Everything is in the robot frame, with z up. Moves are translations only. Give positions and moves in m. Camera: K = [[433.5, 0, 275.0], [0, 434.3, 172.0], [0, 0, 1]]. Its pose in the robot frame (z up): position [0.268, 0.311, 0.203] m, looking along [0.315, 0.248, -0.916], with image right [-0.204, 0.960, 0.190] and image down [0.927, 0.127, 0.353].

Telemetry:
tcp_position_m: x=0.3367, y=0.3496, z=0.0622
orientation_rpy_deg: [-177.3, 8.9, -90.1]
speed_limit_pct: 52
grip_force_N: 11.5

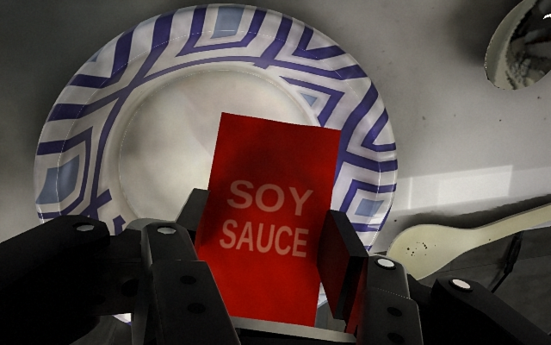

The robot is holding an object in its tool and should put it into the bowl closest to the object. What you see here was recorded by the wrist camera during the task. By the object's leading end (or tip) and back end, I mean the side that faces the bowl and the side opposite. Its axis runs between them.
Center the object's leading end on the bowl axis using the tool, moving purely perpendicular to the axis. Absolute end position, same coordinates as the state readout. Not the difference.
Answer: x=0.3364, y=0.3383, z=0.0622
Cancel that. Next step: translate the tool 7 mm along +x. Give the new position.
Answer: x=0.3437, y=0.3496, z=0.0622
